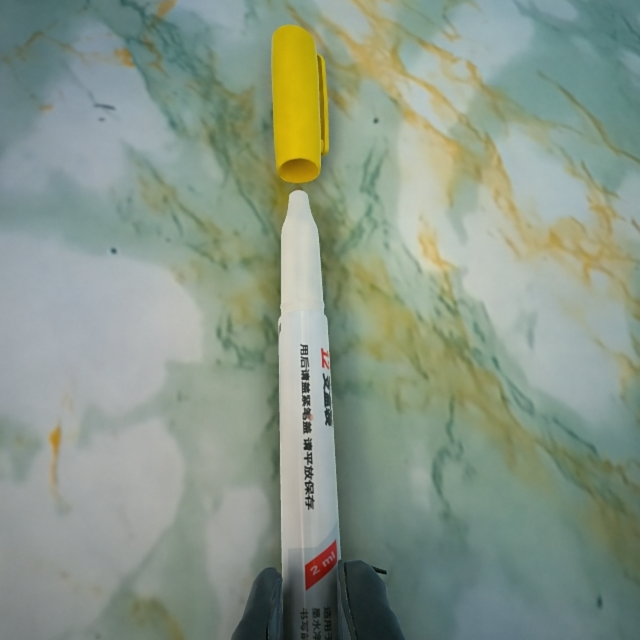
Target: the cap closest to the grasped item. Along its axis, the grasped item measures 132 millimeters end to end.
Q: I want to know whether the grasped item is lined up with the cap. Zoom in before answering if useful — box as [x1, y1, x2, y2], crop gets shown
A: [180, 60, 440, 320]
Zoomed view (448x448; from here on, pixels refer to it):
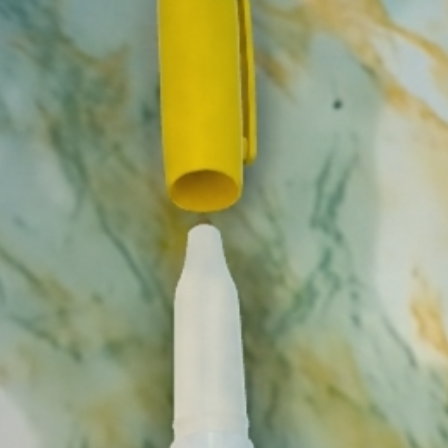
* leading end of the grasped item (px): (203, 217)
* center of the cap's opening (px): (204, 191)
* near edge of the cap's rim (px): (203, 170)
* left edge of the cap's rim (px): (171, 192)
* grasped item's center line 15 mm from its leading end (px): (207, 317)
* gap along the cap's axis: 9 mm
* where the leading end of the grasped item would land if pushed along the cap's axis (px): (201, 164)
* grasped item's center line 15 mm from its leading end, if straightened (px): (207, 318)
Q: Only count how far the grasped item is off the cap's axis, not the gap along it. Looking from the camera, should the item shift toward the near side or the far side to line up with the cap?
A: Far side
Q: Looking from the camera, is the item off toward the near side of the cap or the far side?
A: Near side
